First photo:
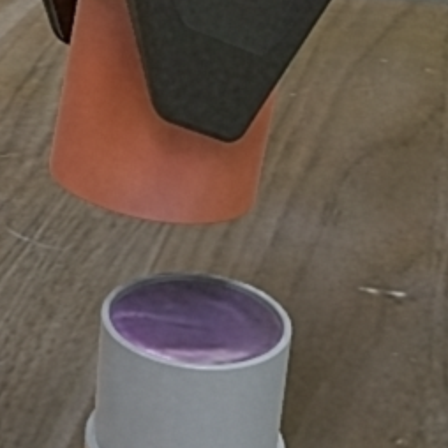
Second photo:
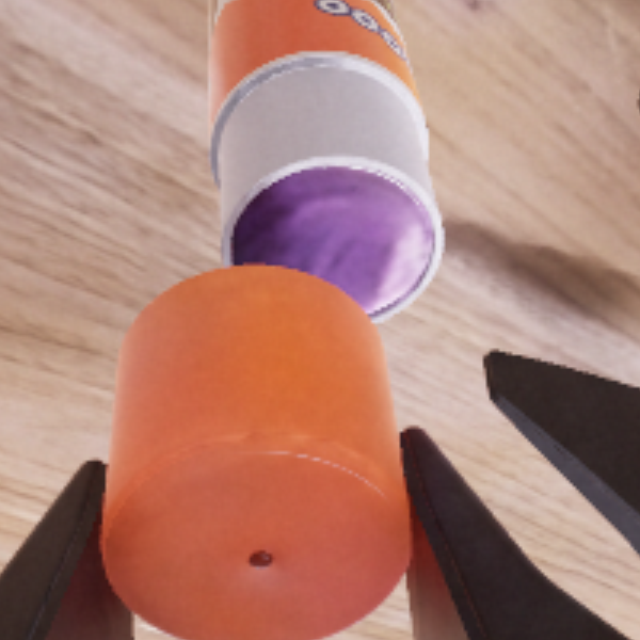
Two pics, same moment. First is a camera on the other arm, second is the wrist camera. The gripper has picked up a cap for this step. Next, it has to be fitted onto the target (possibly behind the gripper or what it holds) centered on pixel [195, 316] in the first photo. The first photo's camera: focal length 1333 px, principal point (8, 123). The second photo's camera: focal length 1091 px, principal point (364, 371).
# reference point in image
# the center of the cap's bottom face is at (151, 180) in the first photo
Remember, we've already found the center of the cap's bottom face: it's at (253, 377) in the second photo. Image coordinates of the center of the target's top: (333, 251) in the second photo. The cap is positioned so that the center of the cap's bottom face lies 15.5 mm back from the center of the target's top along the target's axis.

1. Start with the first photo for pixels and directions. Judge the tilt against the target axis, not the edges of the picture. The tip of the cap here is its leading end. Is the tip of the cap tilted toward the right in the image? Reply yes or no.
no
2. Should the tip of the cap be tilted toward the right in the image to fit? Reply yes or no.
yes
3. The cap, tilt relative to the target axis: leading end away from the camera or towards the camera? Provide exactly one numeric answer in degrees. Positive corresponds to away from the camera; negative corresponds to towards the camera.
-3
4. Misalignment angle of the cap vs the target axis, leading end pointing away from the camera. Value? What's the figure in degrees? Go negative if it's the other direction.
-3
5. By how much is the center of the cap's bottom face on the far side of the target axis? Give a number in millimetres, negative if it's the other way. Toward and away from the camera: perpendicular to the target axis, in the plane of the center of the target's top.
6.9
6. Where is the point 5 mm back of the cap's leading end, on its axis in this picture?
(158, 145)
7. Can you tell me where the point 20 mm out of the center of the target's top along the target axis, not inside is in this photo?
(209, 175)
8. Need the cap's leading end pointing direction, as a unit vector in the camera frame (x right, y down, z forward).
[-0.13, 0.93, 0.34]
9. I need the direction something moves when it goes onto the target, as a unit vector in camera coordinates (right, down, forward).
[-0.03, 0.93, 0.38]
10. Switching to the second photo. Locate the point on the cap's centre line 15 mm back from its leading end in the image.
(257, 479)
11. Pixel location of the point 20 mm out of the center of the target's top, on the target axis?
(350, 380)
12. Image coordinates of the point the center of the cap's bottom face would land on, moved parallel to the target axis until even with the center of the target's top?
(249, 279)
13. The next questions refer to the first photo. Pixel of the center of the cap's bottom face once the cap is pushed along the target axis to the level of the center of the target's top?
(143, 285)
